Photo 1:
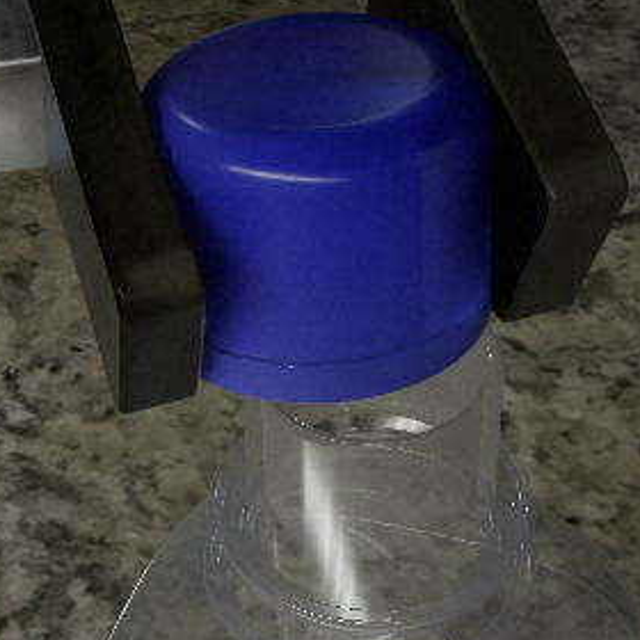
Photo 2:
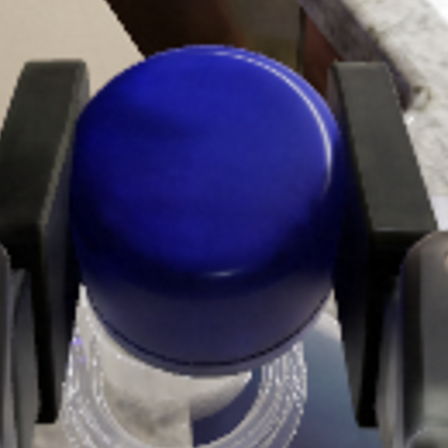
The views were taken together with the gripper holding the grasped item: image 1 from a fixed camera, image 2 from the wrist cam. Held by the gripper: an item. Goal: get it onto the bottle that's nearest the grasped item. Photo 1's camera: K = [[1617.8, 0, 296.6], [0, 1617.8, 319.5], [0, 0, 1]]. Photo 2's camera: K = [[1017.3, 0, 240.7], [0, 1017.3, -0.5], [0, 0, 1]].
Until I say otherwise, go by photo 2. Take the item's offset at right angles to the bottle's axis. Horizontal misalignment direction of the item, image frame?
right
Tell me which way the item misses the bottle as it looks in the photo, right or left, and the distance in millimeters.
Right, 4.8 millimeters
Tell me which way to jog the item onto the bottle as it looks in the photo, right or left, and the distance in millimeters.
Left, 4.8 millimeters
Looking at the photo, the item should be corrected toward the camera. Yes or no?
No
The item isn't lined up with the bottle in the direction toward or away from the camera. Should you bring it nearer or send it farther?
Farther
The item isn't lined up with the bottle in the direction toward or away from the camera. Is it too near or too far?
Too near
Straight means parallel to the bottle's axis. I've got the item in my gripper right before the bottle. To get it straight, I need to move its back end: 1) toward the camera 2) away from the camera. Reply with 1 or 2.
2
